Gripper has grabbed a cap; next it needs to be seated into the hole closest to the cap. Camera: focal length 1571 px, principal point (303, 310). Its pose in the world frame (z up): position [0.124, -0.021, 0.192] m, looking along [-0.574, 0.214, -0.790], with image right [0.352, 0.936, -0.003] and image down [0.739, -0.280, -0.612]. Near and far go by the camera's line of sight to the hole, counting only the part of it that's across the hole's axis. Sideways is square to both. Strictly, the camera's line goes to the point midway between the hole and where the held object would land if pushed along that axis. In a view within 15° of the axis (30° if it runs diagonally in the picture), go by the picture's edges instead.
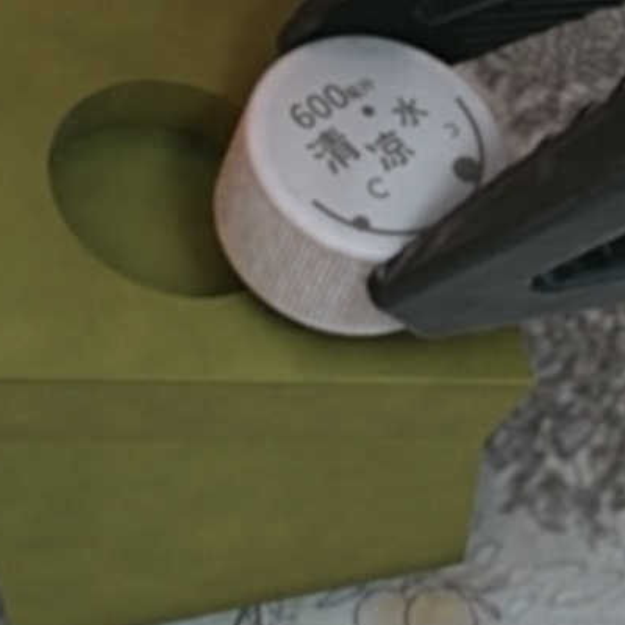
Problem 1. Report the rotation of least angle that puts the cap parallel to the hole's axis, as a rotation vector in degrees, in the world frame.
[-7, -2, 2]
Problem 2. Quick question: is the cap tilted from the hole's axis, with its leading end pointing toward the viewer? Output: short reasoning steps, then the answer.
If it were straight, the cap would be seen about 42° from end-on
It's seen about 35° from end-on
Its rear end leans 42 - 35 = 7° toward the viewer, so its leading end points away from the viewer
=> No
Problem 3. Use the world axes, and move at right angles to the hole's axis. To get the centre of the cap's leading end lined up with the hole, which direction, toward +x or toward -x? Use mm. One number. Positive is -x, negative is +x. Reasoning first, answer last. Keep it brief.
Move to the right ≈ -17.9 mm, along [0.63, 0.70, -0.34]
Move away from the viewer ≈ -2.1 mm, along [-0.75, 0.66, -0.05]
x: -17.9 × 0.63 + -2.1 × -0.75 = -9.7 mm
=> 9.7
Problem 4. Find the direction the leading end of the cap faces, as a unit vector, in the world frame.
[-0.22, -0.16, -0.96]
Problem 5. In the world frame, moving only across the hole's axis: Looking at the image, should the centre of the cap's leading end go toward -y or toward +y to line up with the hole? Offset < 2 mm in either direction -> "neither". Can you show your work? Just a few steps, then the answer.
Move to the right ≈ -17.9 mm, along [0.63, 0.70, -0.34]
Move away from the viewer ≈ -2.1 mm, along [-0.75, 0.66, -0.05]
y: -17.9 × 0.7 + -2.1 × 0.66 = -13.9 mm
=> -y
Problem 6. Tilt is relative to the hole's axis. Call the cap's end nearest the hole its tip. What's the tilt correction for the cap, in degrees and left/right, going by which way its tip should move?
4° left
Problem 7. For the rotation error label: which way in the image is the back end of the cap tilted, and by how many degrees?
Left, 4°
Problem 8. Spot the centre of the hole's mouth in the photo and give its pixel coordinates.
(179, 184)
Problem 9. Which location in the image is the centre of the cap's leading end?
(343, 218)
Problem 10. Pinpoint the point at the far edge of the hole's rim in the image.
(229, 100)
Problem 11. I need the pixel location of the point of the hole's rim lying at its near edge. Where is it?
(124, 277)
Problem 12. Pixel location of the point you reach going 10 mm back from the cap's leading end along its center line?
(366, 169)
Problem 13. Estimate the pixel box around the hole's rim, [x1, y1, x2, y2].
[47, 80, 304, 298]
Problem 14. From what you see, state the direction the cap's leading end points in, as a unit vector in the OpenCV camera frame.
[-0.23, 0.47, 0.85]
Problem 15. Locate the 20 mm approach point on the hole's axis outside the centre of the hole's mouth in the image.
(232, 71)
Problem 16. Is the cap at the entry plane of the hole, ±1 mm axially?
No
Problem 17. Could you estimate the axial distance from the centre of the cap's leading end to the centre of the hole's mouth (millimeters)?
6.0
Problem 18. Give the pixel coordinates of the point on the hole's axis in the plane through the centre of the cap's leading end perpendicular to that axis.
(194, 153)
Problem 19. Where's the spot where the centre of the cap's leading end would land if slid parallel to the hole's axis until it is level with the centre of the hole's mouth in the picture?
(324, 248)
